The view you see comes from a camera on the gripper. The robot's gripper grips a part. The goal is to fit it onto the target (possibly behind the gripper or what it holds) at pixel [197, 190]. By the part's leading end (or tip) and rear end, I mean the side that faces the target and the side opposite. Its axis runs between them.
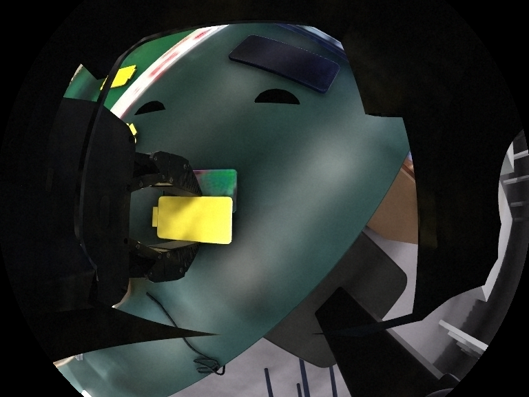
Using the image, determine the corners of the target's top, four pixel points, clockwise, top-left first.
(165, 171), (237, 168), (236, 213), (162, 211)

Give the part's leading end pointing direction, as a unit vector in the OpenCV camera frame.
[0.05, 0.13, 0.99]

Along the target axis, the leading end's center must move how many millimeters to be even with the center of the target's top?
Unclear from this far: about 0 to 22 mm. A closer look would help.

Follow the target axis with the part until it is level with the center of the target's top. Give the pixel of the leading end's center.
(193, 218)

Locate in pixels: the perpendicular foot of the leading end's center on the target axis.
(195, 190)
